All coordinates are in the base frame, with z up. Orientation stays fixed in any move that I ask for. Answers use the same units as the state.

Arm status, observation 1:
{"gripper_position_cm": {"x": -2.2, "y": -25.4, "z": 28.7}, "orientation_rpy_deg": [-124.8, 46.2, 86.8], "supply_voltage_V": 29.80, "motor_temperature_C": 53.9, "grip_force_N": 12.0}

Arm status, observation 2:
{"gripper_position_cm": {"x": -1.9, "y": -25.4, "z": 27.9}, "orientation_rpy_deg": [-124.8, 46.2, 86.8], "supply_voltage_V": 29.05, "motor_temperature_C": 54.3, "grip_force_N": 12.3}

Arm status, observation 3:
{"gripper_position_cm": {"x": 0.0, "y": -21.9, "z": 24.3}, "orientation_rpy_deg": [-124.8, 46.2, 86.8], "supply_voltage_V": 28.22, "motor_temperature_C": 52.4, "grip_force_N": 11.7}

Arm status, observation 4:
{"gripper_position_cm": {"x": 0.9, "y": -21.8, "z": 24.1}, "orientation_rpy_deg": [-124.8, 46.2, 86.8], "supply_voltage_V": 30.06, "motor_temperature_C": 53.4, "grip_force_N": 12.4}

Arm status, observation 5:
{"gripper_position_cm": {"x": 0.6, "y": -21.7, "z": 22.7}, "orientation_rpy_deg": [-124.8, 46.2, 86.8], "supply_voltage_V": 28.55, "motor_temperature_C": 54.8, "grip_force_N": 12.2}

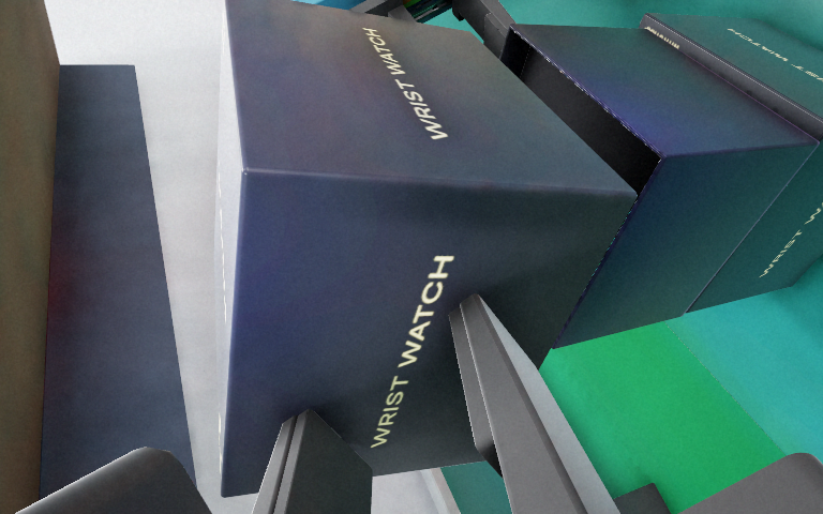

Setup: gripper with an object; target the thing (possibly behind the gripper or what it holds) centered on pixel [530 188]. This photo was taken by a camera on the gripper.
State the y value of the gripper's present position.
-21.7

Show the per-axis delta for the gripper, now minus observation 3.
{"x": 0.6, "y": 0.2, "z": -1.6}

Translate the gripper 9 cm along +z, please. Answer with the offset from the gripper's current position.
{"x": 0.0, "y": 0.0, "z": 9.0}
